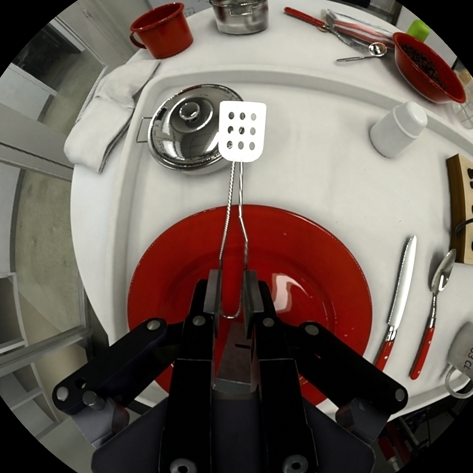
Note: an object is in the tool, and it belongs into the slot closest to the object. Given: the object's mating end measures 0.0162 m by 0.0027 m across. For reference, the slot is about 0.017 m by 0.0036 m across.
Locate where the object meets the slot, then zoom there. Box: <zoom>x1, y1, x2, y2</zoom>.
<zoom>170, 240, 310, 380</zoom>
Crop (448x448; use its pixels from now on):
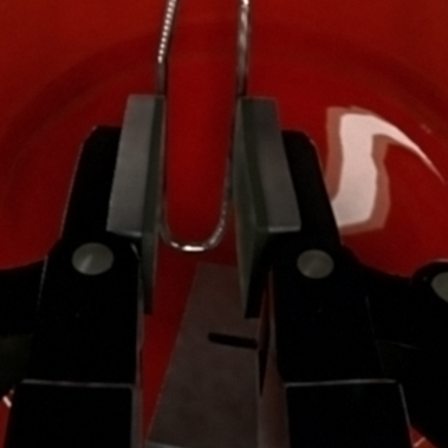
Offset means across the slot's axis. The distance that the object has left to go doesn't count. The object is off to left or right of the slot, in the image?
Left
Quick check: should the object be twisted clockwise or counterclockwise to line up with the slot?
clockwise
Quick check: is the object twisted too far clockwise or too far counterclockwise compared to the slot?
counterclockwise
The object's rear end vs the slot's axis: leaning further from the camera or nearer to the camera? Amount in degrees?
further, 1.5°
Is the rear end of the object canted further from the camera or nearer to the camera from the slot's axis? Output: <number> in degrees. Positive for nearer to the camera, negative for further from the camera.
-1.5
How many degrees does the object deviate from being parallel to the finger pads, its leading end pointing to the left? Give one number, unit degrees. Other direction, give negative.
1.3
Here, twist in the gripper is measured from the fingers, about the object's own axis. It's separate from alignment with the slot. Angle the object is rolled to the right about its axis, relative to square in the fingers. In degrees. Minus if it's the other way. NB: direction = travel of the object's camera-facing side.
-0.9
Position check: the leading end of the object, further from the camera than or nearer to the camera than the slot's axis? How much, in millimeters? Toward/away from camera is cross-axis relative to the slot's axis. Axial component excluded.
further, 4.8 mm
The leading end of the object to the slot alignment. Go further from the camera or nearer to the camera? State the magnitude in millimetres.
nearer, 4.8 mm
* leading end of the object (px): (190, 251)
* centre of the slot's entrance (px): (242, 342)
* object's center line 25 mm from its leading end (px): (197, 154)
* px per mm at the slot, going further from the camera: 3.1
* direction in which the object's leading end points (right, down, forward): [-0.07, 0.96, 0.26]
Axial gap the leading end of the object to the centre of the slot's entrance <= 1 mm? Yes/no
no
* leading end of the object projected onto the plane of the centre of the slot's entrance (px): (184, 321)
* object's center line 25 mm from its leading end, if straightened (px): (197, 156)
